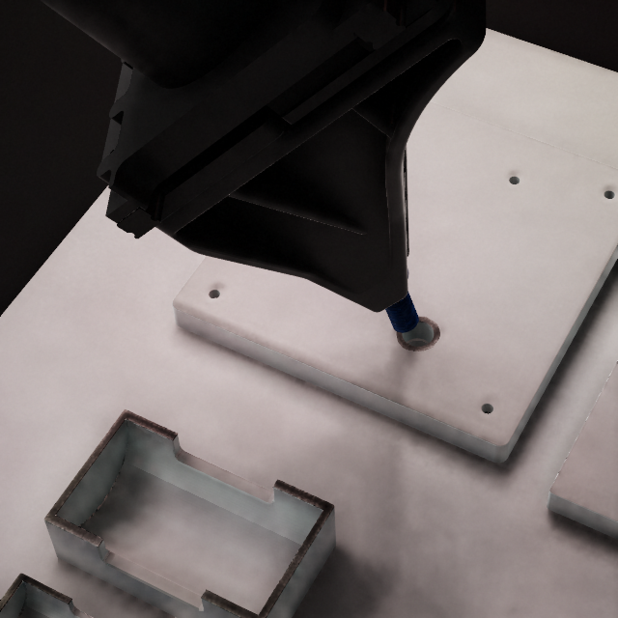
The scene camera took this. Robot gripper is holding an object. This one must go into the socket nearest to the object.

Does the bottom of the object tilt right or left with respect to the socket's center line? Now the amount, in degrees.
Right, 15°
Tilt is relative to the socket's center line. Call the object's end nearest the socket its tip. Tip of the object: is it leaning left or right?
Right.
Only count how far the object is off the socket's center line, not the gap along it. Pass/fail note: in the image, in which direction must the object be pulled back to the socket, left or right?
Right
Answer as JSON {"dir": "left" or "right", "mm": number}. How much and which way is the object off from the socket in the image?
{"dir": "left", "mm": 3.6}
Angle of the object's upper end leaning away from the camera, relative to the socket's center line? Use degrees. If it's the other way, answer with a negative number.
3
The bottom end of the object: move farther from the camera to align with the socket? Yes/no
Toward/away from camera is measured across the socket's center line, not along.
Yes
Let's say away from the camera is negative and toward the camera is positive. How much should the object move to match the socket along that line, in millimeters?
-0.8 mm
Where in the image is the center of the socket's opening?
(417, 333)
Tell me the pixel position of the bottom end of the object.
(405, 322)
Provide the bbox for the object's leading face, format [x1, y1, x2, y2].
[392, 311, 419, 333]
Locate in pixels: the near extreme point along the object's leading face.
(405, 333)
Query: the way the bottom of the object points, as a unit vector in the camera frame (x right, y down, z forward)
[0.30, 0.62, 0.72]
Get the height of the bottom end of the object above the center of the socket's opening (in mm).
6.5 mm
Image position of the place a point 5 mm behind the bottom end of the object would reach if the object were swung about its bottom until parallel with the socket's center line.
(406, 312)
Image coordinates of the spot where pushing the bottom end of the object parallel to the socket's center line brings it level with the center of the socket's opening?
(405, 335)
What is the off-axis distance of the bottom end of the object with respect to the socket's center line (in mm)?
3.7 mm
